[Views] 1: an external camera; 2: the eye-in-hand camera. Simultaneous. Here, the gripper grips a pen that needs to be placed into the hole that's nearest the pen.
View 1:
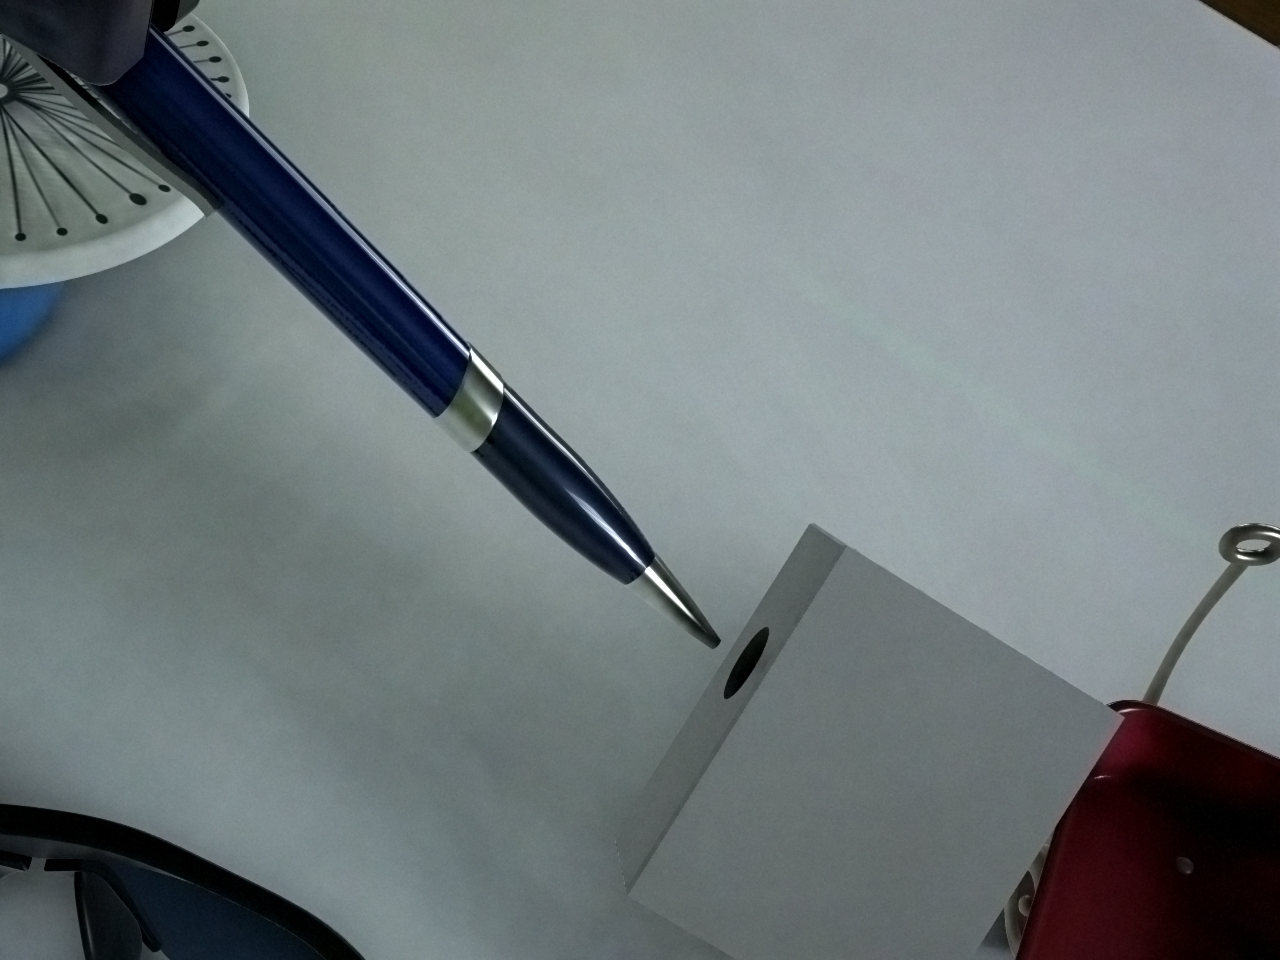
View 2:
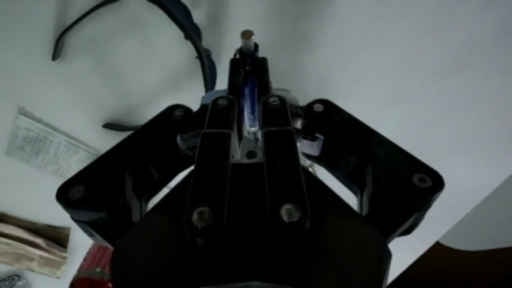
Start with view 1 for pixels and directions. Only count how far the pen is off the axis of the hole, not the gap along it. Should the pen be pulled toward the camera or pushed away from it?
pulled
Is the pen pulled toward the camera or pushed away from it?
pushed
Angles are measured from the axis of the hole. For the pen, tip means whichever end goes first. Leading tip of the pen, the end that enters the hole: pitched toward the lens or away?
Away
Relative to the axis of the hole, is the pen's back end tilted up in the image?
yes
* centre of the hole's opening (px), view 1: (746, 662)
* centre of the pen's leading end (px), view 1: (716, 644)
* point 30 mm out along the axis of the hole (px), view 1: (558, 549)
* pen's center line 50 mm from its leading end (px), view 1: (463, 394)
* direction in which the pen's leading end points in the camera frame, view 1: [0.68, 0.68, 0.28]
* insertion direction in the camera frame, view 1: [0.85, 0.52, 0.12]
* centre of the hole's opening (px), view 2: (251, 154)
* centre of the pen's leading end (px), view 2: (255, 148)
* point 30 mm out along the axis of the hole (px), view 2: (247, 133)
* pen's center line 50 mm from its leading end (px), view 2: (253, 124)
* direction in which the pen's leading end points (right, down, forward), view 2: [0.03, 0.38, 0.92]
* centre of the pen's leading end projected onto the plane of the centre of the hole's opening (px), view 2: (255, 150)
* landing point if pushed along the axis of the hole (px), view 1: (737, 657)
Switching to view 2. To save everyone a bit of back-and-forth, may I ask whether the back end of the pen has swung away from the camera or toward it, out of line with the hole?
Toward
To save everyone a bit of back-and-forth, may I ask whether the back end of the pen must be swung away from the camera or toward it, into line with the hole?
Away
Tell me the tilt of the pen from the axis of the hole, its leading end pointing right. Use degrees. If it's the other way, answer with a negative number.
-1
